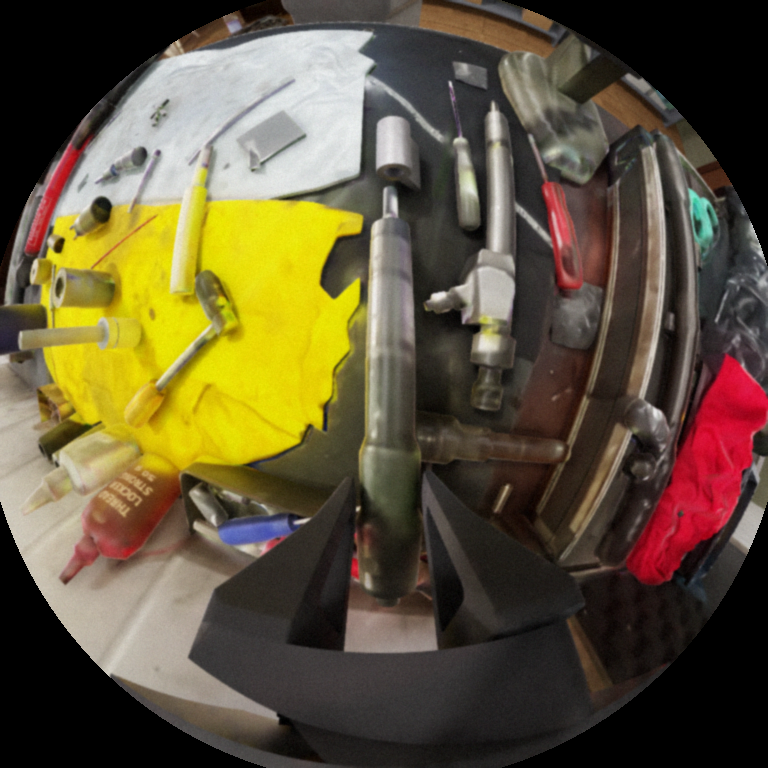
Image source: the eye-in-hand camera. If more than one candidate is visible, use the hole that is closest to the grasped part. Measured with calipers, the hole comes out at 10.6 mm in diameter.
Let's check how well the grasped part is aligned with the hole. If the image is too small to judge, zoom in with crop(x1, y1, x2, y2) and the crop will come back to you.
crop(350, 140, 450, 240)
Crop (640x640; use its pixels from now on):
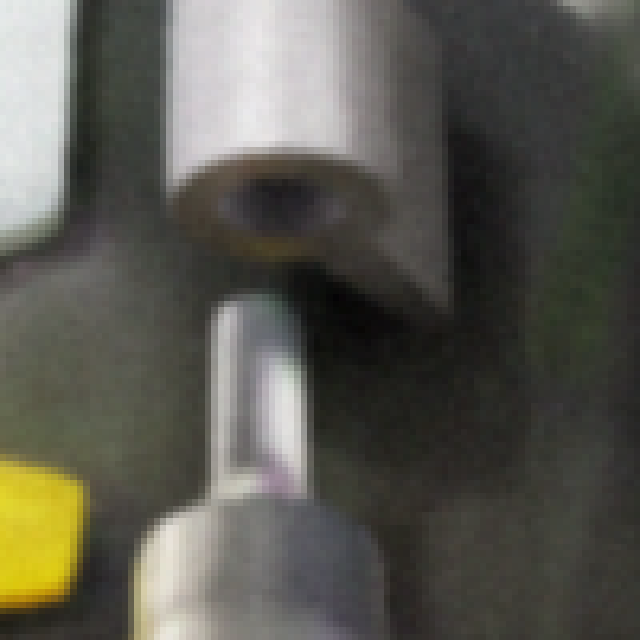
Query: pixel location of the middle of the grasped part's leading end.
(258, 318)
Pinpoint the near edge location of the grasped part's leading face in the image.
(257, 289)
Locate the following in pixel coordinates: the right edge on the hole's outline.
(345, 209)
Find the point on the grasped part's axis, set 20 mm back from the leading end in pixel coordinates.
(259, 486)
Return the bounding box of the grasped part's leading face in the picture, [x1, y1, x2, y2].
[215, 290, 300, 345]
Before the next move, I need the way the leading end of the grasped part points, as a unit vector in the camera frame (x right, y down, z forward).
[0.00, -1.00, 0.08]
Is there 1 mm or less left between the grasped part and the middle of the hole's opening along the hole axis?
No
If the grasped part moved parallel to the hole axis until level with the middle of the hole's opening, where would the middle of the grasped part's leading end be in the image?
(257, 225)
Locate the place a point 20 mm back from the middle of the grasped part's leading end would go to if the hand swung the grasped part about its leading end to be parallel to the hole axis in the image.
(258, 519)
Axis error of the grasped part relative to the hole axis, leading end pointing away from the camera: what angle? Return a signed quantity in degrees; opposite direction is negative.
16
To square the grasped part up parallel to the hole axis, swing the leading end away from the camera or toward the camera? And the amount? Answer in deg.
16 degrees toward
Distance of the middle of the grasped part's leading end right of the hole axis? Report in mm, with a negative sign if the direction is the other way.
-2.1
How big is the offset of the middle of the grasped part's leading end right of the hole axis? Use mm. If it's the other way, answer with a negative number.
-2.1
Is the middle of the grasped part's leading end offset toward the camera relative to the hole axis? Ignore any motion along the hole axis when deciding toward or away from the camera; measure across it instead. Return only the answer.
No
